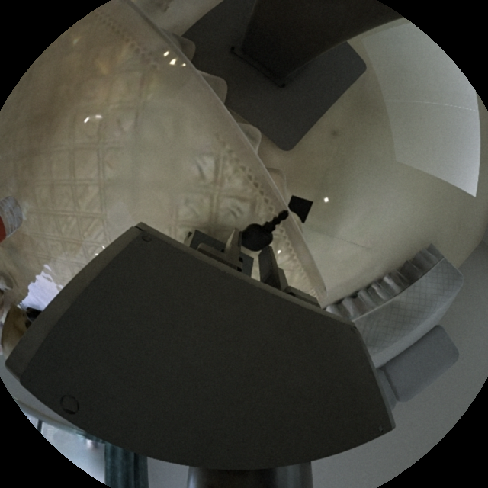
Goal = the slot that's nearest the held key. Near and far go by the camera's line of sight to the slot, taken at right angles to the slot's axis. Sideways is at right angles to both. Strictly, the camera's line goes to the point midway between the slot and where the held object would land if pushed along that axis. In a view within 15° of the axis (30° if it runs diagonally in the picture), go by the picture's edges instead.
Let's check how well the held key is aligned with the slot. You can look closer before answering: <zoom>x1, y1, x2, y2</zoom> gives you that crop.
<zoom>180, 170, 310, 300</zoom>
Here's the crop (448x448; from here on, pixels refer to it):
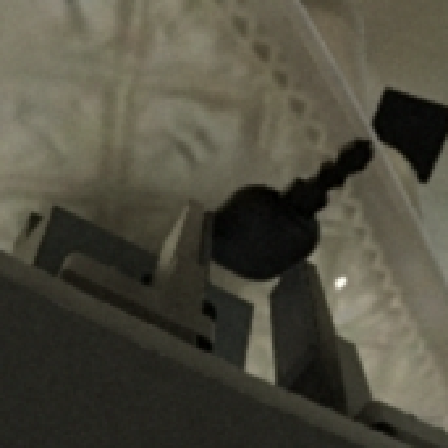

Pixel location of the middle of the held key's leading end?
x=226, y=260

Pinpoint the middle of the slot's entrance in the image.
x=179, y=301

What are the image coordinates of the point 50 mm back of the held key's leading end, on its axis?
x=324, y=181

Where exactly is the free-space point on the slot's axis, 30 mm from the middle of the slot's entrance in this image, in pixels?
x=235, y=265

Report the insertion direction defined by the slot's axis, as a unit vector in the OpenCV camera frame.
[-0.56, 0.38, 0.74]

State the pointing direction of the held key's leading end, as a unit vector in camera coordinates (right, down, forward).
[-0.45, 0.37, 0.81]

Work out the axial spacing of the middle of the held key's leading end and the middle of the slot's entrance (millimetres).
20 mm

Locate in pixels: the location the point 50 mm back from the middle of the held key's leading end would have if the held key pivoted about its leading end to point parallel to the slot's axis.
x=344, y=182

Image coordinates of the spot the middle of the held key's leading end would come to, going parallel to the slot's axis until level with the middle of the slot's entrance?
x=191, y=284

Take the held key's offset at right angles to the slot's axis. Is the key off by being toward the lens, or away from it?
Away from the lens, 8 mm.

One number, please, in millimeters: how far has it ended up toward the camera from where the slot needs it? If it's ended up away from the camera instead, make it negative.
-8 mm

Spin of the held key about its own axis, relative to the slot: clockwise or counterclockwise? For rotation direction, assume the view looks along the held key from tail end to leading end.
Clockwise

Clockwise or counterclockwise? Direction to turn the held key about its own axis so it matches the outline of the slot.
Counterclockwise

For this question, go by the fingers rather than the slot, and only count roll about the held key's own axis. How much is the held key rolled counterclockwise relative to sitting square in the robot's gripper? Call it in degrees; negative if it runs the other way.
-1

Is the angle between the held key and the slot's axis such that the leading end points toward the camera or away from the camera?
Away

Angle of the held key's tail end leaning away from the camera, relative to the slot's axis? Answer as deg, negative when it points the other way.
-7

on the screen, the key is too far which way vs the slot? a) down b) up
b

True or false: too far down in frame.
False
